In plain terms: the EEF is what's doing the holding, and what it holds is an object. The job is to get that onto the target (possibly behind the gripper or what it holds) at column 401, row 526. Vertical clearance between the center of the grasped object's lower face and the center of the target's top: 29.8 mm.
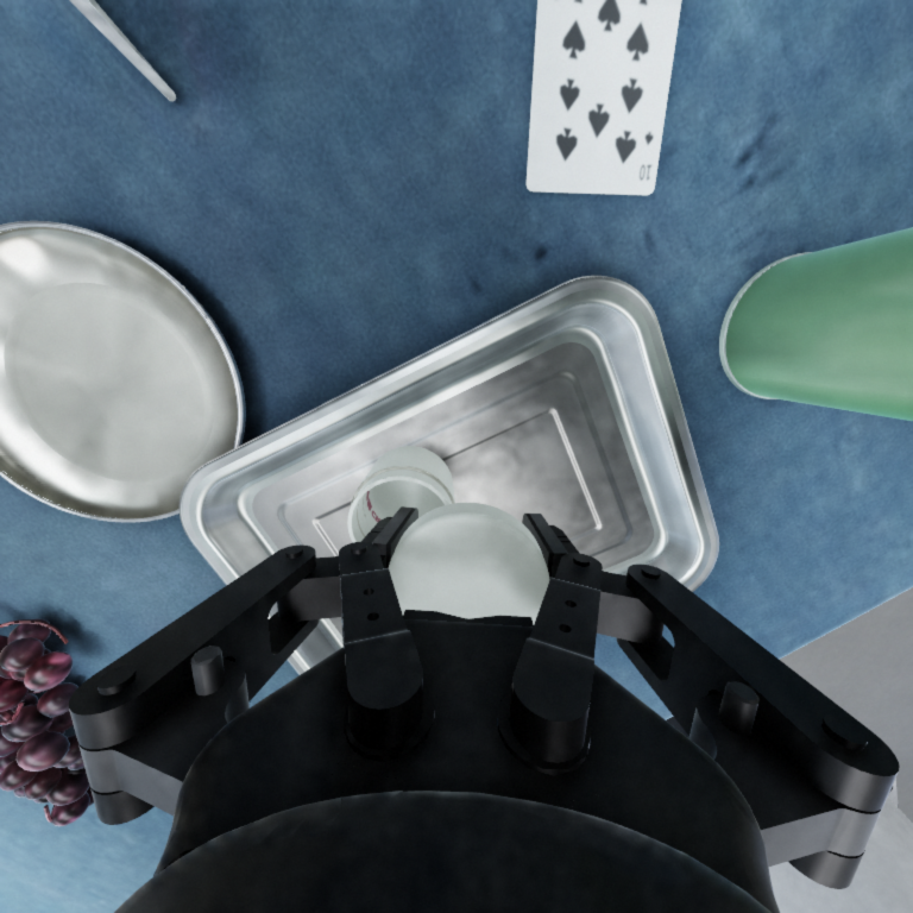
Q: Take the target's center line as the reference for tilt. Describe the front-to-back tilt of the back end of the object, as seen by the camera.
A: Leaning toward the camera

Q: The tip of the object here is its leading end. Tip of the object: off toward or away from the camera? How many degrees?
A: Away, 4°

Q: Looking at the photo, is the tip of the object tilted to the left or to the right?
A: To the right.

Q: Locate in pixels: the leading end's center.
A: [467, 573]

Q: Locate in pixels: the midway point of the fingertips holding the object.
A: [469, 533]

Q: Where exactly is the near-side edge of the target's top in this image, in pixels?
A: [403, 475]

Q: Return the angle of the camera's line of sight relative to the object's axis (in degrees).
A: 32°

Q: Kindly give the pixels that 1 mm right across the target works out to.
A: 2.4

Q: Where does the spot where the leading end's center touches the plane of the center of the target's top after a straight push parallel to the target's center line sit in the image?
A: [463, 531]

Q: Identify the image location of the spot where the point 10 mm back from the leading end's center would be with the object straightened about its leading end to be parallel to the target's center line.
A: [469, 592]

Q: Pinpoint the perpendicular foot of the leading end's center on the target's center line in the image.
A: [391, 568]

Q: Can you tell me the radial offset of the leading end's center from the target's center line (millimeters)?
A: 26.6 mm
